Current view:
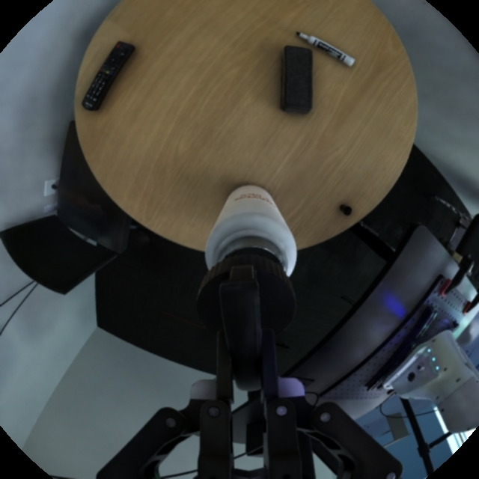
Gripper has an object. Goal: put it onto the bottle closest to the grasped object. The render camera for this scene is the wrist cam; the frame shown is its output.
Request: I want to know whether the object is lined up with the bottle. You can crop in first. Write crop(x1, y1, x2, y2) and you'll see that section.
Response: crop(180, 220, 360, 400)
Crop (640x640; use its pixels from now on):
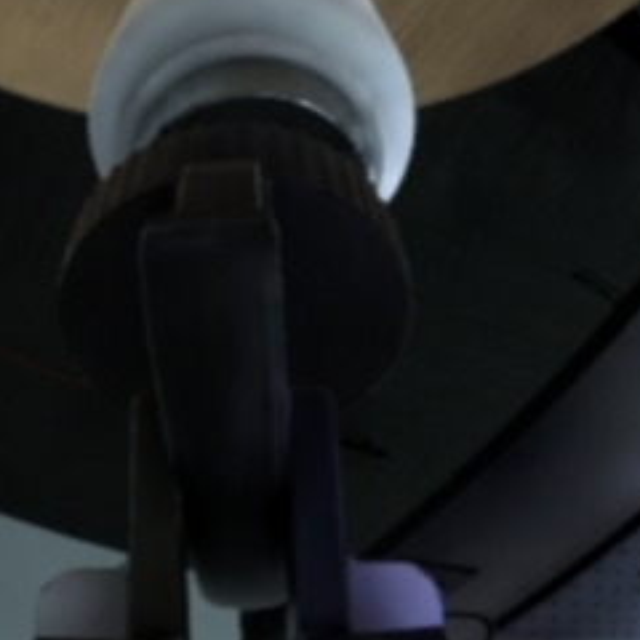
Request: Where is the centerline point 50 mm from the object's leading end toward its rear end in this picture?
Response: [236, 449]
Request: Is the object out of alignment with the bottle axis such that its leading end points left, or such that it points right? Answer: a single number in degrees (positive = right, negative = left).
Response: -1
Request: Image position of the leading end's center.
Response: [235, 266]
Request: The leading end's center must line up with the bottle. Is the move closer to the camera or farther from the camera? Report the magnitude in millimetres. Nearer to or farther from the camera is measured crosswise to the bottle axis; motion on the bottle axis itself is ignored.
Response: Closer, 3.6 mm
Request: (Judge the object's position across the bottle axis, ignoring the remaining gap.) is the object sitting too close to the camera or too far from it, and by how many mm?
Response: too far from the camera, 3.6 mm
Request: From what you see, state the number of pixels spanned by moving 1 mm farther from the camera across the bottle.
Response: 3.6
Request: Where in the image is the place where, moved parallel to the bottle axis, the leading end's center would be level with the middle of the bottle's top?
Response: [236, 215]
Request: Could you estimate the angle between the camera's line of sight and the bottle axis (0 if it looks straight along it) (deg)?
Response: 32°
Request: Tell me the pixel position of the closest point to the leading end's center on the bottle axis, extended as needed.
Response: [254, 252]
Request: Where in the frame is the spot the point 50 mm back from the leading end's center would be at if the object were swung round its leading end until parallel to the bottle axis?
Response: [231, 451]
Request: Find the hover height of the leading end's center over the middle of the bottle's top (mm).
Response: 19.6 mm
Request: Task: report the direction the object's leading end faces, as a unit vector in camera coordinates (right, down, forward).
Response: [0.03, -0.36, 0.93]
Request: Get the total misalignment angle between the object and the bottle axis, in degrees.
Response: 1°
